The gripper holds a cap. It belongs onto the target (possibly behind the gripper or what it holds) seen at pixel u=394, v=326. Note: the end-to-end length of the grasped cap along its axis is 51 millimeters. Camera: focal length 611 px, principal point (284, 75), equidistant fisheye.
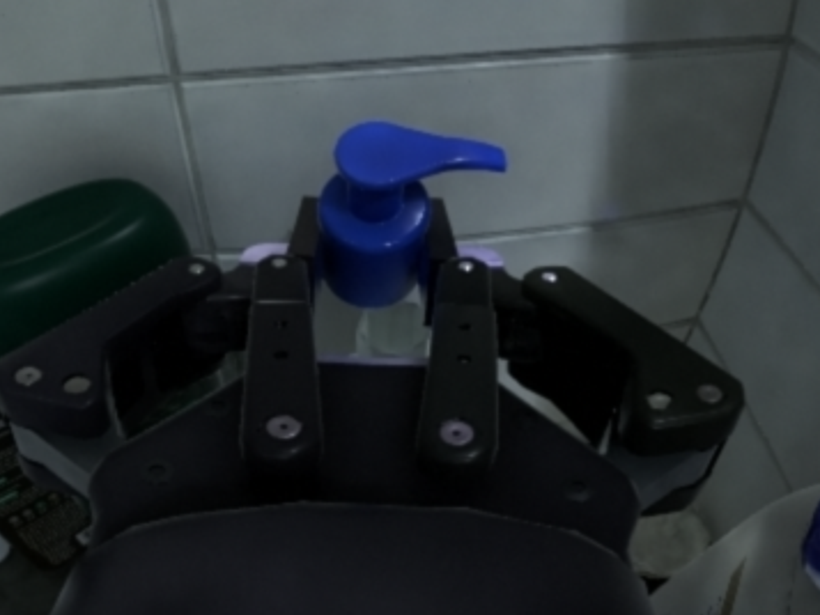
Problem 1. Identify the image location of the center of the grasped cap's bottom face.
(371, 263)
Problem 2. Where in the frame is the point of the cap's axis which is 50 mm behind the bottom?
(376, 153)
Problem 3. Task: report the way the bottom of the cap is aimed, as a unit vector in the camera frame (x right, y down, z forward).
[0.08, 0.75, 0.66]
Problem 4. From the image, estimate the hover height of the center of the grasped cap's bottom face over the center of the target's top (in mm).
26 mm
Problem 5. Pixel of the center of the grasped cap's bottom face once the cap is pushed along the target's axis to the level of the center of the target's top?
(371, 322)
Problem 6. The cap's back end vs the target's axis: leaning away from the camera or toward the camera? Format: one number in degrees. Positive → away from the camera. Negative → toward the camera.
-16
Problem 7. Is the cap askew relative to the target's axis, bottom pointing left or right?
left
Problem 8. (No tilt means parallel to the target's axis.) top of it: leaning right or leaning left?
right
